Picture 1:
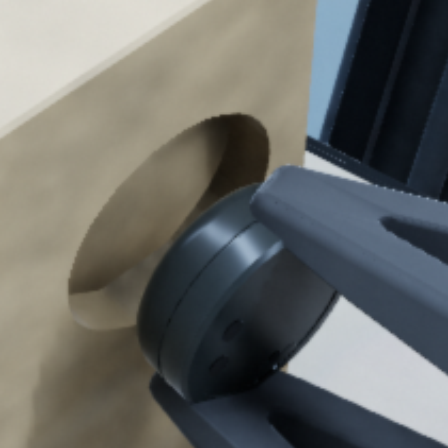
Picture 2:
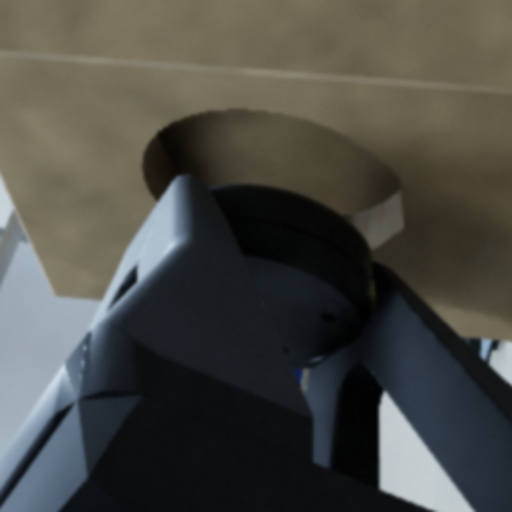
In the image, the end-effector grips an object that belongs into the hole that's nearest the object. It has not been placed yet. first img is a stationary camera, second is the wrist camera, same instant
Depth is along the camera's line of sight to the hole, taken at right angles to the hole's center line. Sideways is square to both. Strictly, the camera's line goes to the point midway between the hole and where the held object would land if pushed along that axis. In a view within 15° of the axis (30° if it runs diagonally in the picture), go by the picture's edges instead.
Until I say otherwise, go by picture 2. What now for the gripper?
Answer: It's lined up and straight, so push it straight in.
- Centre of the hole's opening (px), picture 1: [171, 225]
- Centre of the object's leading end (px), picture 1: [205, 256]
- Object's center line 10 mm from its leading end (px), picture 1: [258, 304]
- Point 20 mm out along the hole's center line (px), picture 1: [278, 321]
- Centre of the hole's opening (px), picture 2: [274, 191]
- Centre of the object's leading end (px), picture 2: [268, 230]
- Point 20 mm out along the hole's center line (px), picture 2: [244, 322]
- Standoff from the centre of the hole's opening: 0.0063 m
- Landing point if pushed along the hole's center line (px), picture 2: [277, 190]
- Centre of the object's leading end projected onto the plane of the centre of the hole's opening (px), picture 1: [172, 226]
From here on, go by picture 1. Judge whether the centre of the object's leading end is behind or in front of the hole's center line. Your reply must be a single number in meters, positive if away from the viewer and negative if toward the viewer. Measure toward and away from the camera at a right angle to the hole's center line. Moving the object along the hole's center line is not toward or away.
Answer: 0.0004
